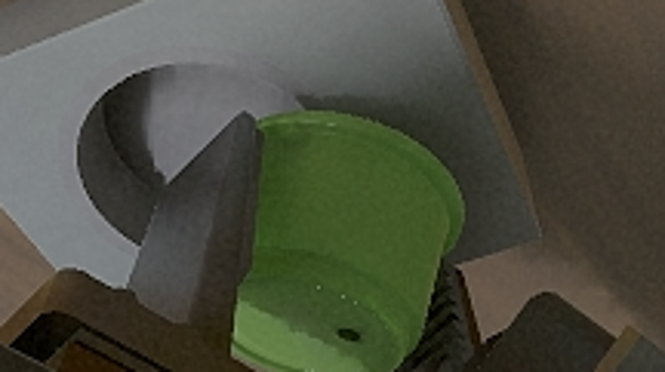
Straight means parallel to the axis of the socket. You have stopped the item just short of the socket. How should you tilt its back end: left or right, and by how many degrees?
Right, 8.2°
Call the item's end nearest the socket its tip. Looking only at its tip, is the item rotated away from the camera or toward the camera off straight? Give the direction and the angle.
Toward the camera, 15.5°
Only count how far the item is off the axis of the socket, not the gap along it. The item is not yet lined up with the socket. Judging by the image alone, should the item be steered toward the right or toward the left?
Toward the left
